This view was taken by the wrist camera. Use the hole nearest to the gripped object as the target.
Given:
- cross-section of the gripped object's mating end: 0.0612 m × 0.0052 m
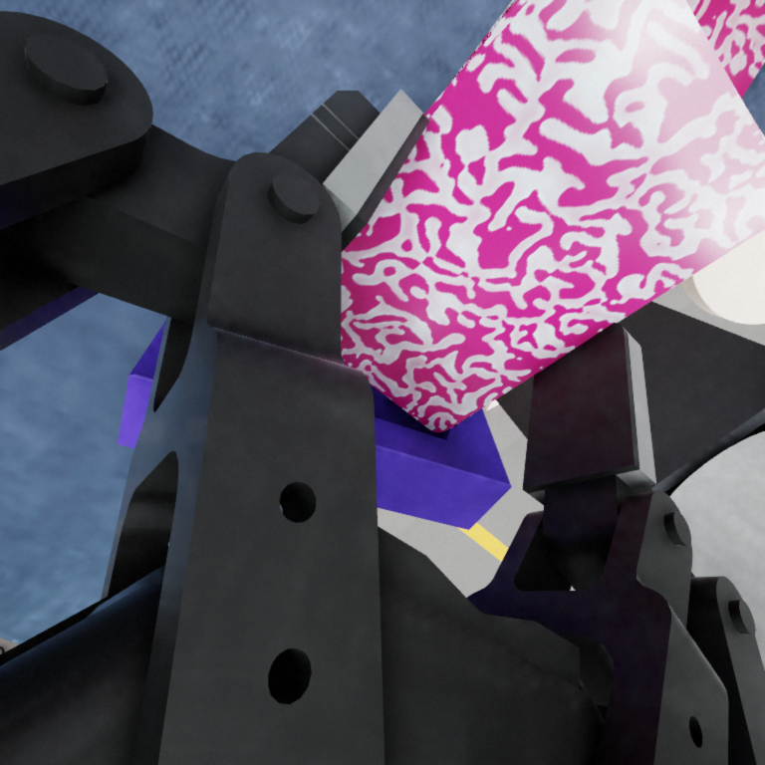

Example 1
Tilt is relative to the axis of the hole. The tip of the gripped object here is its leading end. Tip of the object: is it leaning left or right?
Left.
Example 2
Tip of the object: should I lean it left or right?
Right.
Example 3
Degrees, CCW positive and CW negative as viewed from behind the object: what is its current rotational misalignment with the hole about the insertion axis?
-8°
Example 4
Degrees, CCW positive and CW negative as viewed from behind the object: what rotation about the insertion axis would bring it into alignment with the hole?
8°
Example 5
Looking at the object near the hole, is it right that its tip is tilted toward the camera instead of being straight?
No
